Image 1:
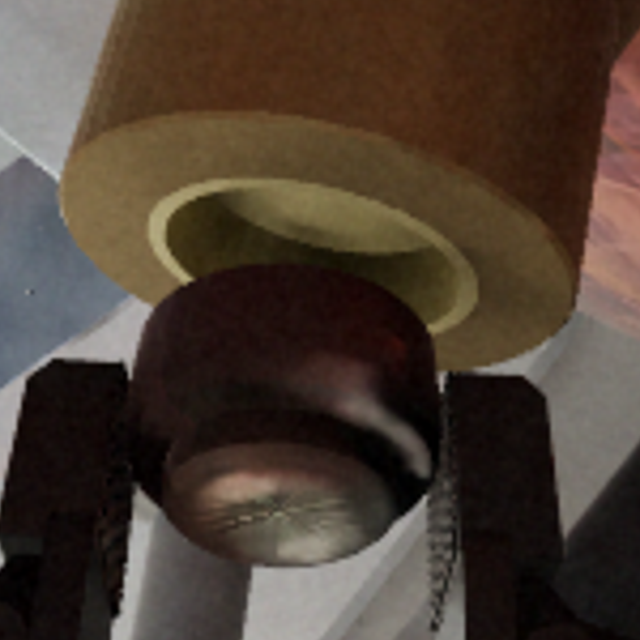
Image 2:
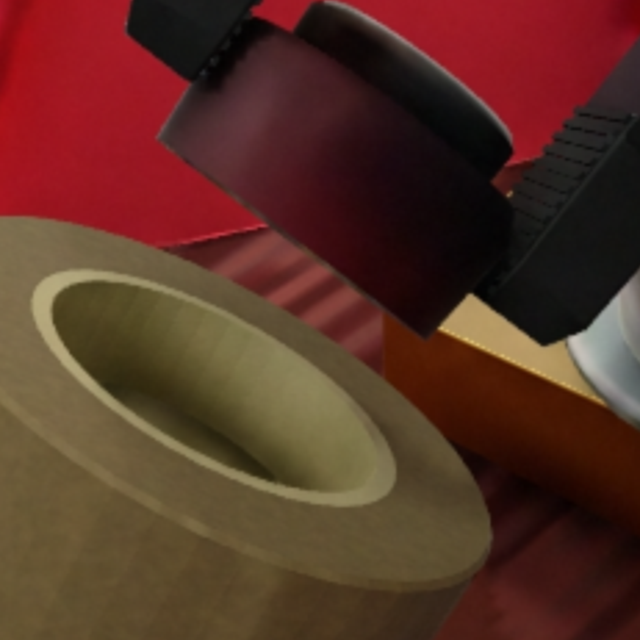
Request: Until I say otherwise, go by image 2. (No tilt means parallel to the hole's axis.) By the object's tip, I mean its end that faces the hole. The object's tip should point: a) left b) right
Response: b
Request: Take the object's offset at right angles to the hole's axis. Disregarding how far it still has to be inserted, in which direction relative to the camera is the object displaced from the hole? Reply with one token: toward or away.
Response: away
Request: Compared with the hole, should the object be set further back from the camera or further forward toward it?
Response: Further forward
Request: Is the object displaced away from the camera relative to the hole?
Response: Yes
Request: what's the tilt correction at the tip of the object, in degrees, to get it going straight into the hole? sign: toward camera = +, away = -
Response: -16°
